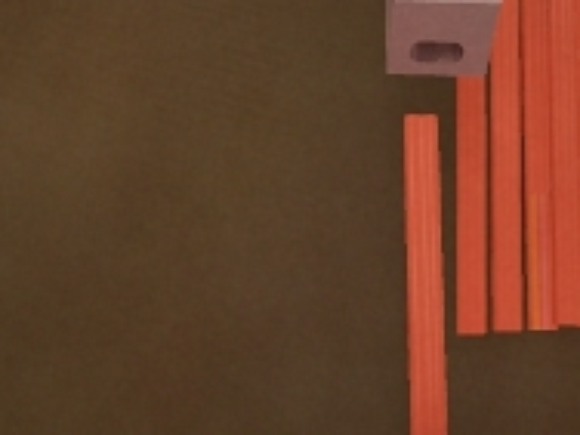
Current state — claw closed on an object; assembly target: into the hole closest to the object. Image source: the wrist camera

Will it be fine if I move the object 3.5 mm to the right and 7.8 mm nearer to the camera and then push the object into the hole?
Not yet. Swing the object's rear end 14° nearer to the camera, pivoting on its leading end. Then make that move, and push it straight in.
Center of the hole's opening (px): (436, 52)
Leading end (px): (420, 117)
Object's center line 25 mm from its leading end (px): (424, 240)
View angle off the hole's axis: 54°
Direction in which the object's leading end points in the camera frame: [-0.02, -0.96, 0.26]
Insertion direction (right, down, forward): [-0.01, -0.88, 0.48]
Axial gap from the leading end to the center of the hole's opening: 9.8 mm
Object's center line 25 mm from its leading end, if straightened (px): (423, 229)
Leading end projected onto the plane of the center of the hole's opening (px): (419, 76)
